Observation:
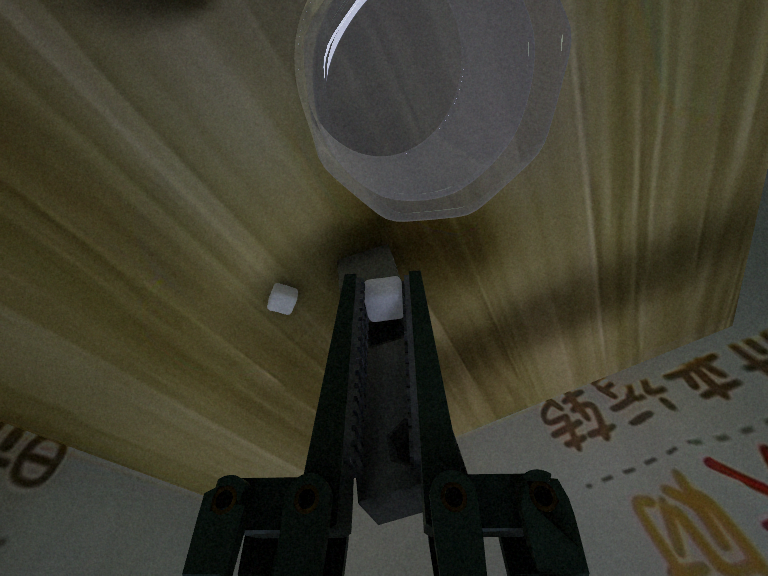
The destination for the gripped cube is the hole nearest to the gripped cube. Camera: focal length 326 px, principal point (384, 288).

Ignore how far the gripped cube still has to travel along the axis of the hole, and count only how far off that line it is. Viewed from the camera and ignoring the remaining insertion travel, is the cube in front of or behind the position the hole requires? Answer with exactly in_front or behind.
in_front
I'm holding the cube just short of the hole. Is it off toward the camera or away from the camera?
It's off toward the camera.
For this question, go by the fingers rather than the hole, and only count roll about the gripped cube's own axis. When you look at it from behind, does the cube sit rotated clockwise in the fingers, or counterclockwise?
counterclockwise
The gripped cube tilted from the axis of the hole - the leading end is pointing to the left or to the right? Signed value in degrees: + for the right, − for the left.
-6
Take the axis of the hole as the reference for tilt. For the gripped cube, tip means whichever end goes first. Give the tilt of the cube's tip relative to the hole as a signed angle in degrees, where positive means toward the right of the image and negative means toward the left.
-6°
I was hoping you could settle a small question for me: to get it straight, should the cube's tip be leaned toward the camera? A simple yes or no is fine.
Yes
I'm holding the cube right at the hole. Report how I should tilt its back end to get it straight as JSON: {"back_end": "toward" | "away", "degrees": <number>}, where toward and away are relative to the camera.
{"back_end": "away", "degrees": 8}
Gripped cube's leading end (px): (386, 311)
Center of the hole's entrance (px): (383, 329)
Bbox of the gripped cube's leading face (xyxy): [368, 299, 405, 323]
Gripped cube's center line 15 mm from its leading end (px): (382, 288)
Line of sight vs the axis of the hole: 45°
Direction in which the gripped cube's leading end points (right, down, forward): [0.12, 0.69, 0.71]
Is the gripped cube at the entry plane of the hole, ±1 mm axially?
No
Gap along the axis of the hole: 12.6 mm
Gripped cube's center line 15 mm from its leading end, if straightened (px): (377, 286)
